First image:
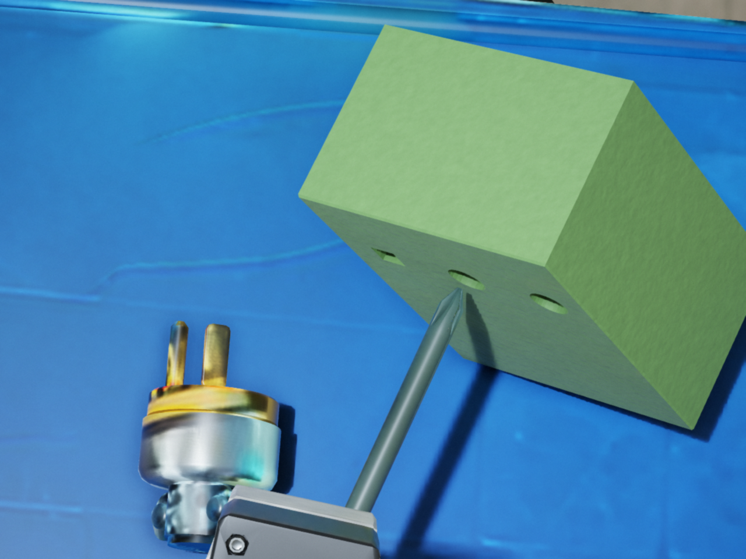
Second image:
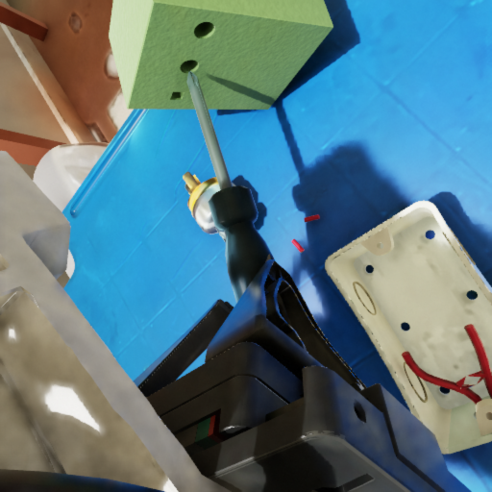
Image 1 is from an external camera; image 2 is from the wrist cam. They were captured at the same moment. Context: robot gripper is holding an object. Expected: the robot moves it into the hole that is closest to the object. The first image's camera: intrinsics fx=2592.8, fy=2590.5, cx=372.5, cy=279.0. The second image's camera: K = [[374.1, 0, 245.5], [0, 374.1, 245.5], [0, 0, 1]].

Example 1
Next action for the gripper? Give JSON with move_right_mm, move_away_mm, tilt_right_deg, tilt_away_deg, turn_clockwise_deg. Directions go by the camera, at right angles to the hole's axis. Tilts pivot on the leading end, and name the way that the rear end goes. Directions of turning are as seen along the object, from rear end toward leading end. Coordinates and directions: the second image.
{"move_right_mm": 0.5, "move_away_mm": -0.2, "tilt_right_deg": -1, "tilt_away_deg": 0, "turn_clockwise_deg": 0}
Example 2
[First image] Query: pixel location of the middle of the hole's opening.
(466, 279)
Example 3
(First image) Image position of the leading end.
(459, 288)
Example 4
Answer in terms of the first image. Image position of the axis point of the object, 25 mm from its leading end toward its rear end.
(417, 380)
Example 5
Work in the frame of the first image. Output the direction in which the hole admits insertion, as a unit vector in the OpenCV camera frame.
[0.43, -0.87, 0.23]
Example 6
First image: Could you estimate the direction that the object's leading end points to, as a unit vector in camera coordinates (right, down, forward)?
[0.41, -0.88, 0.23]
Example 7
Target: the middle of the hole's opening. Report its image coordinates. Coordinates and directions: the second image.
(189, 66)
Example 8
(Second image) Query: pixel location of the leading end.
(189, 71)
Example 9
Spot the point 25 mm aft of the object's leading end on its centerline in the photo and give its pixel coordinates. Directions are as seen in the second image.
(203, 114)
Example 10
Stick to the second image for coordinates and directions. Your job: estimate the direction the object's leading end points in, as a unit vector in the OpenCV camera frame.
[-0.30, -0.94, 0.18]
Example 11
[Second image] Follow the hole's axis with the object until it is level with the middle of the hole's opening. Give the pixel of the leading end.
(188, 67)
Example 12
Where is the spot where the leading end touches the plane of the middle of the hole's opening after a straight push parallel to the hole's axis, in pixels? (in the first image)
(464, 278)
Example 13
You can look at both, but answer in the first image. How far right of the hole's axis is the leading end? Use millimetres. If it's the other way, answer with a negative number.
-1
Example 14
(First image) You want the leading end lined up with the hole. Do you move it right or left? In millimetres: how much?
1 mm right
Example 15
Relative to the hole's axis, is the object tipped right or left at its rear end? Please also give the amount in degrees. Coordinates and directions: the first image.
1° right
